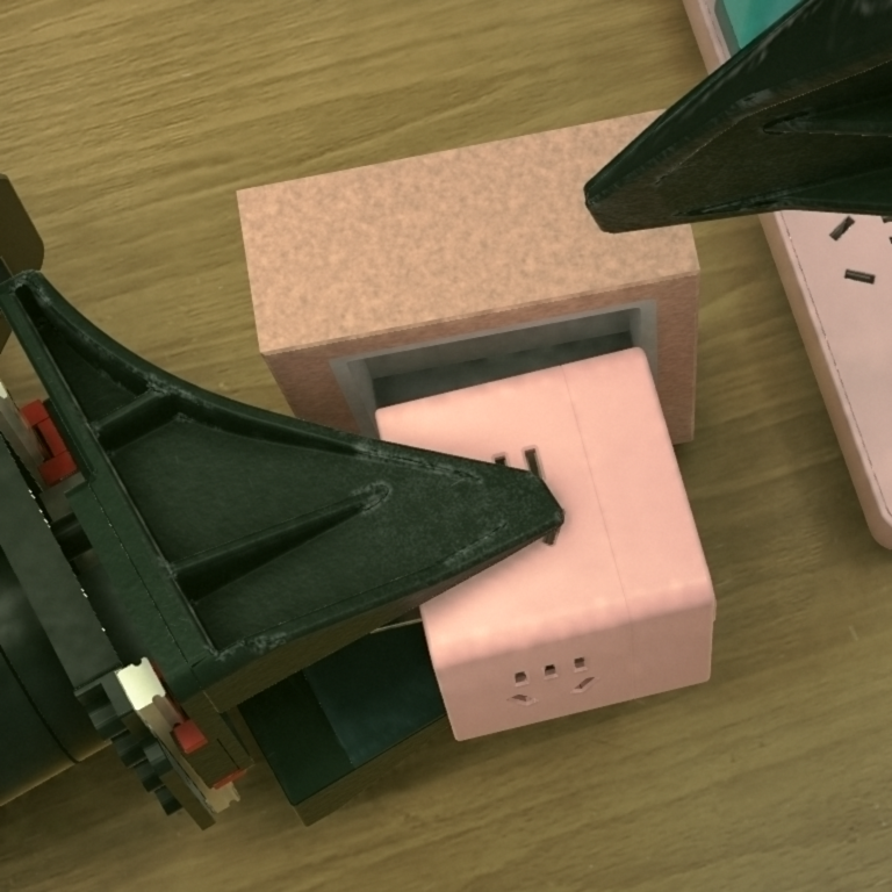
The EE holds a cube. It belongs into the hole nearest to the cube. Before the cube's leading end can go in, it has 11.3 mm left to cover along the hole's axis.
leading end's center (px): (515, 427)
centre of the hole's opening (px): (503, 381)
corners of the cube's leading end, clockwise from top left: (372, 405), (641, 340), (644, 448), (401, 506)
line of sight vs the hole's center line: 72°
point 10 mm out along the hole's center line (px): (511, 423)
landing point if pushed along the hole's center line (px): (506, 380)

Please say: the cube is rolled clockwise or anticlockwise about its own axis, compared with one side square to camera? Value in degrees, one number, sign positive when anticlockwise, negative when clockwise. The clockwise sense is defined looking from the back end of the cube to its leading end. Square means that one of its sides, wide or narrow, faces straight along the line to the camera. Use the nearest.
-2

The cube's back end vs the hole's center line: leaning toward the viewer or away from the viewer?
toward

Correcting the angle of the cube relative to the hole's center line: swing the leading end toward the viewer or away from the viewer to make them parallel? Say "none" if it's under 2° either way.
toward

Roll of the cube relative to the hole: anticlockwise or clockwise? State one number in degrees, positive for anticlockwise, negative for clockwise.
-2

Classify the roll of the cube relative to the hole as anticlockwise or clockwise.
clockwise

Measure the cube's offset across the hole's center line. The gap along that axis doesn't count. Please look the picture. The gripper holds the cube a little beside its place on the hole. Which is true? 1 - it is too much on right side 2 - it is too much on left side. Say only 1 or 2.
1

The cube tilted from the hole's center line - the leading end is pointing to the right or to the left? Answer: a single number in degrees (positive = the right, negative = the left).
-4

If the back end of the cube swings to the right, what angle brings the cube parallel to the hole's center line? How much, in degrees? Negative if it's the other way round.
-4

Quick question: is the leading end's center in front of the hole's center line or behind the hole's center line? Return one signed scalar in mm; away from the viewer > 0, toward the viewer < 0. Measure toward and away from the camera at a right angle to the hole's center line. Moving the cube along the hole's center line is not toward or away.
-0.1
